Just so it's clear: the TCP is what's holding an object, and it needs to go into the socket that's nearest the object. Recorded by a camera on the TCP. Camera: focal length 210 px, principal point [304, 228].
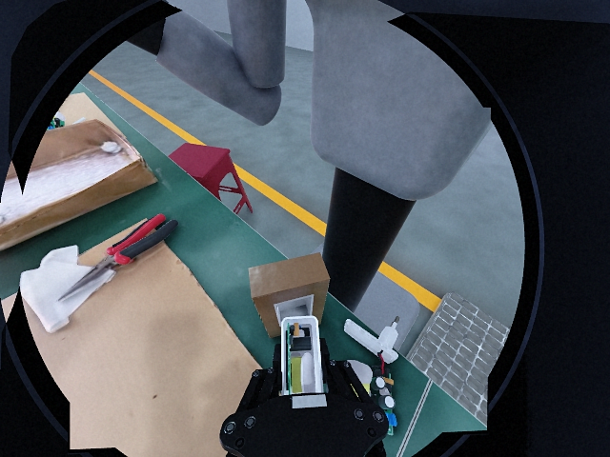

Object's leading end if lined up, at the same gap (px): [297, 320]
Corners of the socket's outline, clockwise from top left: [276, 305], [311, 296], [309, 317], [281, 325]
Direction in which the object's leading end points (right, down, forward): [-0.06, -0.87, 0.48]
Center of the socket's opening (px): [295, 312]
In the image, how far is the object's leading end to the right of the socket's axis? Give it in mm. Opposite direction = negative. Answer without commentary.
2.1
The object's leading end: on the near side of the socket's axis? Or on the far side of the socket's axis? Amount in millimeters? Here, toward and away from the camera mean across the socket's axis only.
Hard to tell from this view: probably between 6.0 mm to the near side and 6.0 mm to the far side. I'd look again from closer, or from another side.
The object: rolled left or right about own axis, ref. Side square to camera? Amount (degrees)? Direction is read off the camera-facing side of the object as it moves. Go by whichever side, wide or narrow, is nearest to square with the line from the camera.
1 degree right
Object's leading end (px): [299, 319]
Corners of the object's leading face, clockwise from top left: [283, 317], [315, 315], [311, 321], [286, 323]
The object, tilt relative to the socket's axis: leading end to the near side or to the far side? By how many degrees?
11 degrees to the near side
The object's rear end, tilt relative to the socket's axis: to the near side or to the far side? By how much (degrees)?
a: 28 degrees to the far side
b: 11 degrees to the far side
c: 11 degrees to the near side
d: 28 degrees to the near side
b
